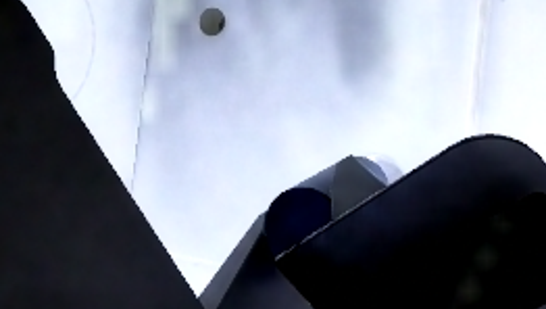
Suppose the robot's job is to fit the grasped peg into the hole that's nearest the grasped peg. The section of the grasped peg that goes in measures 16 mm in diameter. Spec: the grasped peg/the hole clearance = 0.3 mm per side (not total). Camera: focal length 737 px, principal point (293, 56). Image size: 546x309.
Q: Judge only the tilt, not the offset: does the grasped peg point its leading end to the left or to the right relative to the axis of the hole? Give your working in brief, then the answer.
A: Leading end at (357, 187)
30 mm back along its center line: (327, 211)
If it were straight, that would be at (318, 200)
The difference has a component of 8.6 px to the right
At about 4.52 px/mm, that's 8.6 / 4.52 = 1.9 mm
Its rear end leans asin(1.9 / 30) = 4° that way, so its leading end points to the left
=> Left
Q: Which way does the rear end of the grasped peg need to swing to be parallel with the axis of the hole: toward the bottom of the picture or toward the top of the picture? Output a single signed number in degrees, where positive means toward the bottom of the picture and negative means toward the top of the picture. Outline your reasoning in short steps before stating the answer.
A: Leading end at (357, 187)
30 mm back along its center line: (327, 211)
If it were straight, that would be at (318, 200)
The difference has a component of 10.6 px toward the bottom of the picture
At about 4.83 px/mm, that's 10.6 / 4.83 = 2.2 mm
Its rear end leans asin(2.2 / 30) = 4° that way, so its leading end points toward the top of the picture
=> -4
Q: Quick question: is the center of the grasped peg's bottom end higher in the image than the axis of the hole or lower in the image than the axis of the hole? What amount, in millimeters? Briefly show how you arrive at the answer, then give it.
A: Leading end at (357, 187), hole at (376, 185)
Gap along the axis ≈ 30.4 mm
Pushed straight in, it lands at (386, 178)
Its miss has a component of 7.2 px toward the top of the picture
Scale that way ≈ 3.52 px/mm
Offset = 7.2 / 3.52 = 2.0 mm
=> Higher, 2.0 mm
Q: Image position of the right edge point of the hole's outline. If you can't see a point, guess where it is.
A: (405, 186)
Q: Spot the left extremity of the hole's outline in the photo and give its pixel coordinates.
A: (348, 184)
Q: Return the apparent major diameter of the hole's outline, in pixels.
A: 60 px
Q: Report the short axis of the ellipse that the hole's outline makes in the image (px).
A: 56 px
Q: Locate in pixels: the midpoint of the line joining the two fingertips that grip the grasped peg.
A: (317, 207)
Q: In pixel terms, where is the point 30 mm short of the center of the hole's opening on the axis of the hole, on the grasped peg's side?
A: (346, 195)
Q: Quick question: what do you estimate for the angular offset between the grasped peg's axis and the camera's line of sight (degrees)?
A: 15 degrees
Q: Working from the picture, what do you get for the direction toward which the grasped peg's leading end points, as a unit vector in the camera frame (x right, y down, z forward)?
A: [0.29, 0.01, 0.96]
